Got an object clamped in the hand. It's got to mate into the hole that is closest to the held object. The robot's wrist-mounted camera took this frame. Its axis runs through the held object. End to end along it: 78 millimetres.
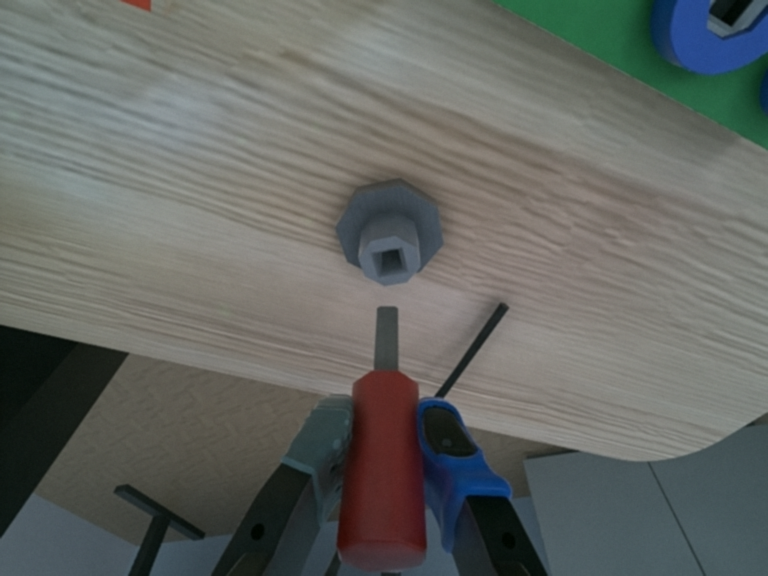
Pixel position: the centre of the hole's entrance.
x=389, y=262
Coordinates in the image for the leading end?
x=387, y=311
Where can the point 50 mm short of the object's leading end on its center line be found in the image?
x=384, y=438
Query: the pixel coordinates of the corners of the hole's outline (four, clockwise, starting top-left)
x=371, y=253, x=401, y=248, x=406, y=271, x=378, y=276
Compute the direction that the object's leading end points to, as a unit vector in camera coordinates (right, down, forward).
[0.02, -0.63, 0.78]
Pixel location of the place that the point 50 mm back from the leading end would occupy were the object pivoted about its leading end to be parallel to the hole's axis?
x=385, y=439
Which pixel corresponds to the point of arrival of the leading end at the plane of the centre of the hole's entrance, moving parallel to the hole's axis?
x=388, y=266
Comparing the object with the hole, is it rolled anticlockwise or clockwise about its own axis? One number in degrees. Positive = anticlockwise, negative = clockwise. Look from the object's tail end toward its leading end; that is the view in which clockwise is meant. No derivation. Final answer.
-12
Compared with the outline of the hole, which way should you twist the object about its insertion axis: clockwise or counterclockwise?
Twist it counterclockwise.
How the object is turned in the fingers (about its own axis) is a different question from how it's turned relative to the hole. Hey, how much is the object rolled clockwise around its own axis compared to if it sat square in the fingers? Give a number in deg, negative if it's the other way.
-2
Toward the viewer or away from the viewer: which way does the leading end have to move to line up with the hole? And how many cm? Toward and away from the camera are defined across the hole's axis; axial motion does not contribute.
Toward, 0.21 cm
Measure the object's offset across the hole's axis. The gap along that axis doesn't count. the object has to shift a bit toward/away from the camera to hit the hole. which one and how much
toward, 2.1 mm
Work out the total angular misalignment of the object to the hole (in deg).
1 deg
